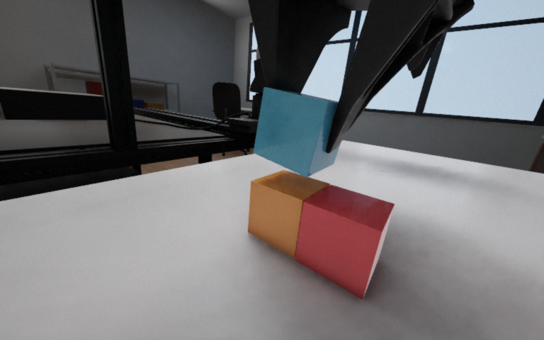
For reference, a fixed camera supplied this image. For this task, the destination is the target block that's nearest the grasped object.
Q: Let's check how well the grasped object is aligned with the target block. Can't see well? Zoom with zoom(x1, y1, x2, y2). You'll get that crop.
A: zoom(220, 60, 400, 240)
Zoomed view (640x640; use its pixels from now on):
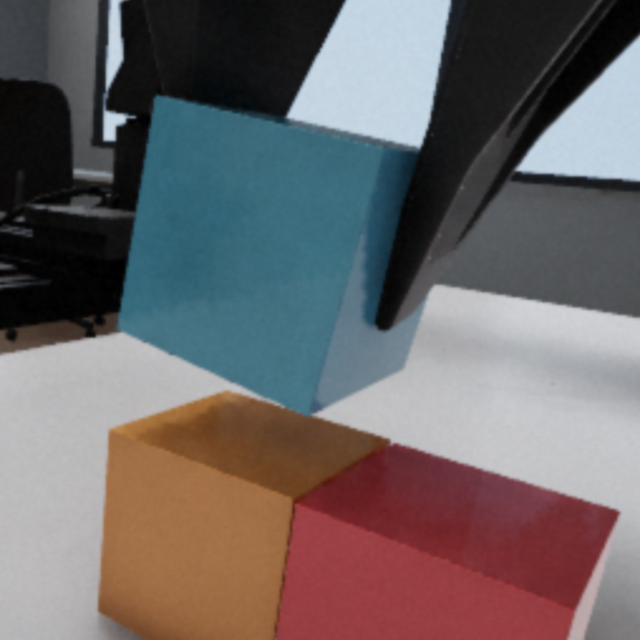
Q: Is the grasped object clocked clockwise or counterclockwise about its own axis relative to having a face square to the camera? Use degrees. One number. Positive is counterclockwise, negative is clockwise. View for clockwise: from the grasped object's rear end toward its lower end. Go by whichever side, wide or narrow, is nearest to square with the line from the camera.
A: -27.1
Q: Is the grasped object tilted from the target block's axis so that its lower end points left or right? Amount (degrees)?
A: 6.6° left
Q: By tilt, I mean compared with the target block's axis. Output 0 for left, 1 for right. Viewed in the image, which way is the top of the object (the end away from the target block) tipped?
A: 1
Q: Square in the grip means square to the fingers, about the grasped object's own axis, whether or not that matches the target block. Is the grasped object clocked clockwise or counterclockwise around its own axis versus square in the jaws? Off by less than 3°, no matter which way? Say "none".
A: none
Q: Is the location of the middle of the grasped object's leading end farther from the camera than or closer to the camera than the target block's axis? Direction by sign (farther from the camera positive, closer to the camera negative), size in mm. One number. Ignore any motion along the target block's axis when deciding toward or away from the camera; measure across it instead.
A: 0.1
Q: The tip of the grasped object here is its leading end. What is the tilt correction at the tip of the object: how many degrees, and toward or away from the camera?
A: 5.0° toward the camera
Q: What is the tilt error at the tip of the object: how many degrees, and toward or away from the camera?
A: 5.0° away from the camera
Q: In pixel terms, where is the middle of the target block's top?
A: (254,433)
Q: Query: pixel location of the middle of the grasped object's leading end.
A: (265,350)
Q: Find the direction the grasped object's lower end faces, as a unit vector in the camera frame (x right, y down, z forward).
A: [-0.19, 0.90, 0.39]
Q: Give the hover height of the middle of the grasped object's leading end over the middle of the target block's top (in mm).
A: 16.6
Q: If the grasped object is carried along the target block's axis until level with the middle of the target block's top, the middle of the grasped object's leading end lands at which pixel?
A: (255,433)
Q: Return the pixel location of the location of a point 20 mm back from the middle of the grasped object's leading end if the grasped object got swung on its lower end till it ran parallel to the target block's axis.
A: (279,242)
